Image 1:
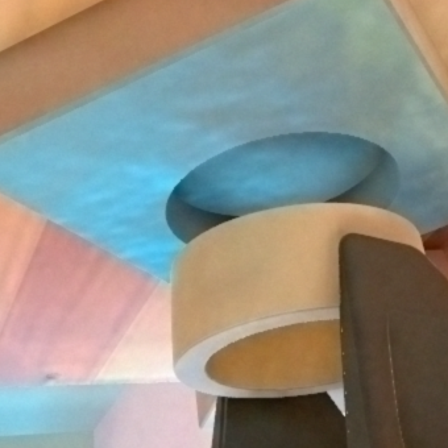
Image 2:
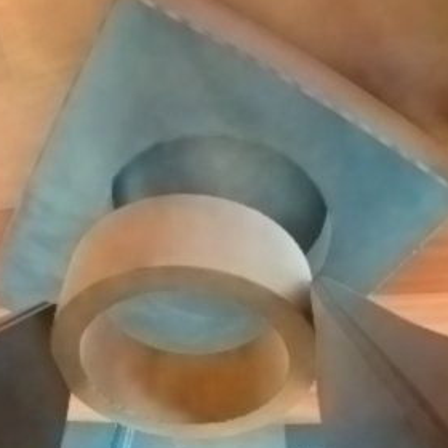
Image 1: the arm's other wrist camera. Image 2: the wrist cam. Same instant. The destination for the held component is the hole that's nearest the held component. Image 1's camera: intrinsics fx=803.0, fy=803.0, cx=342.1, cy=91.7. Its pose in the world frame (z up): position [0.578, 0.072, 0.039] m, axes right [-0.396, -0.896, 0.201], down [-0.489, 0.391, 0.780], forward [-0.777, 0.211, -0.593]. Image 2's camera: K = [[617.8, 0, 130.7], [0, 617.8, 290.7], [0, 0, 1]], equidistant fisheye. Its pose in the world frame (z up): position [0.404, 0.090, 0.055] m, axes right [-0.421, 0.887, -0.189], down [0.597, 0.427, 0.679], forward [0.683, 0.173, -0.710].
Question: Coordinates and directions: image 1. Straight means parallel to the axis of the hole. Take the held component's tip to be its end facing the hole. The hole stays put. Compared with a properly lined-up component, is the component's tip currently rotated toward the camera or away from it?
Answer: The tip is rotated 2° toward the camera.

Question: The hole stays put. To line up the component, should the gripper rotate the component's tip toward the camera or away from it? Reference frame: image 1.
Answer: Rotate the tip 2° away from the camera.

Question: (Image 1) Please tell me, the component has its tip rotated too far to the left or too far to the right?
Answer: Too far to the right.

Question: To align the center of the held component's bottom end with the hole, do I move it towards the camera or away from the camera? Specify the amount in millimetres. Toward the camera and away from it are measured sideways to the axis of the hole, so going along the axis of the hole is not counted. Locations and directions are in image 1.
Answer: away, 3.5 mm
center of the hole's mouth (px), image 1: (286, 201)
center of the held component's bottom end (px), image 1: (298, 262)
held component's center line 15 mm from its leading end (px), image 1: (309, 356)
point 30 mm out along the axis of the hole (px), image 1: (317, 374)
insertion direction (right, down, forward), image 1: [-0.20, -0.78, 0.59]
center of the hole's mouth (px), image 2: (214, 235)
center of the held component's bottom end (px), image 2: (189, 293)
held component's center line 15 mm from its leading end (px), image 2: (183, 366)
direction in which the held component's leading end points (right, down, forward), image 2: [0.13, -0.70, 0.70]
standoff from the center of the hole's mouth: 13.2 mm
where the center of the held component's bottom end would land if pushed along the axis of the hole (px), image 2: (198, 243)
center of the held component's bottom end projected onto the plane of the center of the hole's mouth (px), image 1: (285, 191)
